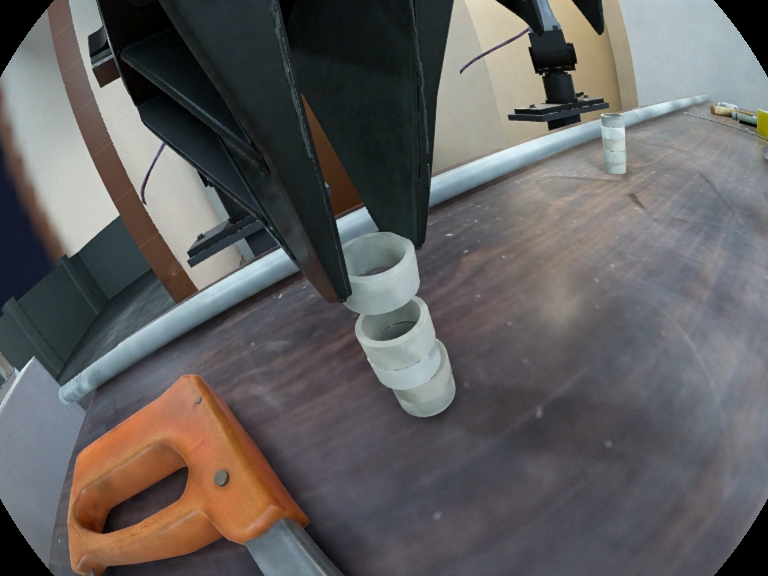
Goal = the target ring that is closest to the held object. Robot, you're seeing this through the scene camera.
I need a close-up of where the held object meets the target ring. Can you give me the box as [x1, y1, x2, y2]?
[300, 230, 460, 390]
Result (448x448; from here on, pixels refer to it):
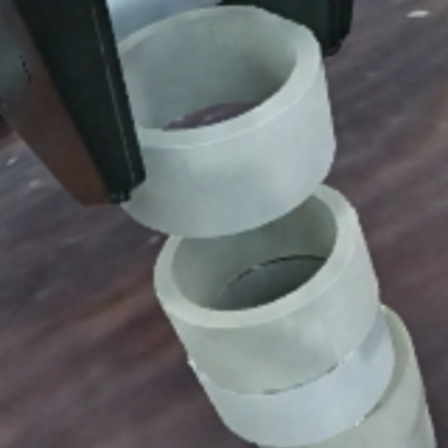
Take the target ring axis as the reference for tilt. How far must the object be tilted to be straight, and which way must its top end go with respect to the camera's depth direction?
7 degrees, top end away from the camera
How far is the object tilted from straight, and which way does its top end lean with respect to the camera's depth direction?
7 degrees, top end toward the camera
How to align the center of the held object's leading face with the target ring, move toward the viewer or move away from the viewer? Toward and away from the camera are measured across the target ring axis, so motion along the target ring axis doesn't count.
Toward
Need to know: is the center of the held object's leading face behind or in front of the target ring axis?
Behind
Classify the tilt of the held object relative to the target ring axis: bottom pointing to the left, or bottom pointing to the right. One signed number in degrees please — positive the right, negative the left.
-6
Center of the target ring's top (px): (252, 245)
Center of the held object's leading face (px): (223, 157)
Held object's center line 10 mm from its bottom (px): (200, 70)
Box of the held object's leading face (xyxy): [114, 90, 335, 239]
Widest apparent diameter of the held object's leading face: 224 px
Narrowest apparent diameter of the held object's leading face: 142 px
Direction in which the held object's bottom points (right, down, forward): [0.19, 0.75, 0.63]
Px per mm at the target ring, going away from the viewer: 6.3
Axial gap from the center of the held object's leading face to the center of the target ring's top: 9.4 mm
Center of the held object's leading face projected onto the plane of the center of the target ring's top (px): (253, 231)
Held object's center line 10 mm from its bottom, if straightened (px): (185, 68)
